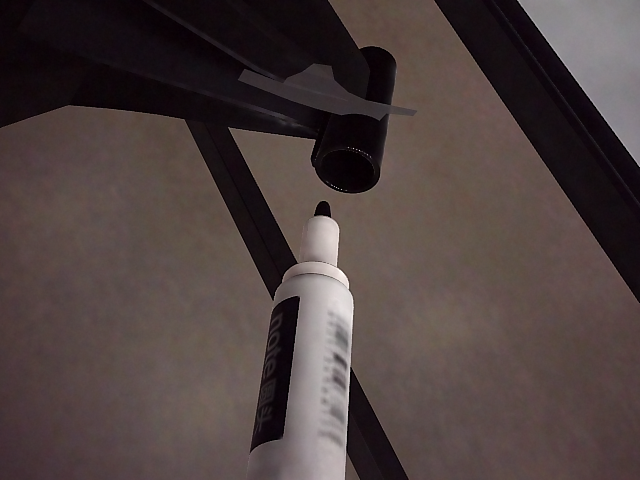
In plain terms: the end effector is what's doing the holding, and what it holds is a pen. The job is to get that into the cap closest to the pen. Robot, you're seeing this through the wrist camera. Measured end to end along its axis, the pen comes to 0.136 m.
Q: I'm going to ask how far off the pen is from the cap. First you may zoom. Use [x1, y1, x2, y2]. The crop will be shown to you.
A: [210, 60, 420, 270]
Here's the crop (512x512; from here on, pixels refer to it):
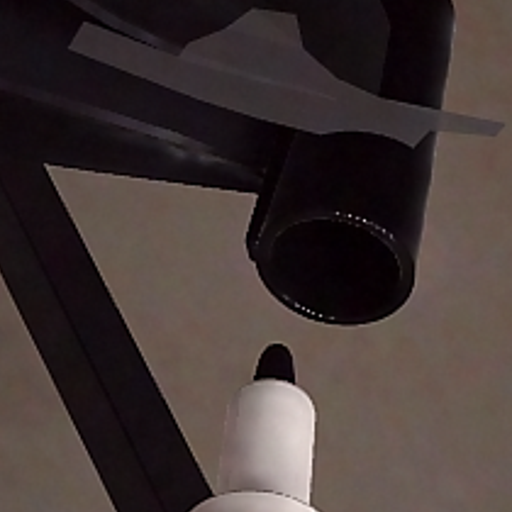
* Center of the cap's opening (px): [333, 271]
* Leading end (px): [277, 347]
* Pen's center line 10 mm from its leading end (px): [269, 429]
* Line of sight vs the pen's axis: 43 degrees
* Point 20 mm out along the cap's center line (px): [290, 445]
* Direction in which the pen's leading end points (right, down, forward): [0.07, -0.71, 0.70]
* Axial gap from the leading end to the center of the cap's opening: 7.2 mm
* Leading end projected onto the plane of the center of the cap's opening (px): [293, 288]
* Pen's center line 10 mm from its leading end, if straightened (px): [254, 435]

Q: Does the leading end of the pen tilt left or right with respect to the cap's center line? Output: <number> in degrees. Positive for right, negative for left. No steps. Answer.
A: -6

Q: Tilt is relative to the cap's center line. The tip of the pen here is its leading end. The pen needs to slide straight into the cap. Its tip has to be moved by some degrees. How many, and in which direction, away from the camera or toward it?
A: 7 degrees, toward the camera.

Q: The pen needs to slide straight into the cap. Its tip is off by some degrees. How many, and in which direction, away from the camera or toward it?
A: 7 degrees, away from the camera.

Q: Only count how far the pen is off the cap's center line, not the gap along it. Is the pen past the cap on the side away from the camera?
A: Yes
